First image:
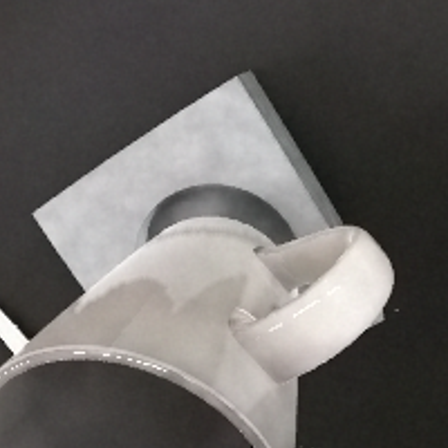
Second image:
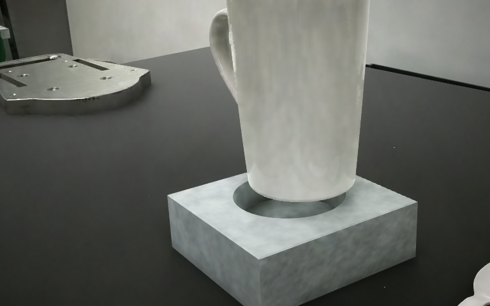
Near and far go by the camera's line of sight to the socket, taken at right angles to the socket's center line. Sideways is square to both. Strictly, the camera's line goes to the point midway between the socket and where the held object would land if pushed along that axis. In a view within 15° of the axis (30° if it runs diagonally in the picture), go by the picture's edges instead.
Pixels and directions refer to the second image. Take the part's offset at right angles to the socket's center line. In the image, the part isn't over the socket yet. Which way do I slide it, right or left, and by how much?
Left, 8 mm
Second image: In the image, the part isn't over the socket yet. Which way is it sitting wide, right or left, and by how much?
Right, 8 mm
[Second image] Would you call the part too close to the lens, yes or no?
No
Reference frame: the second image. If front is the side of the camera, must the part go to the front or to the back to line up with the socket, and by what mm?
To the front, 2 mm.
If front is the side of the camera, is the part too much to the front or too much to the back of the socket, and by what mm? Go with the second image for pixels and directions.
Too much to the back, 2 mm.
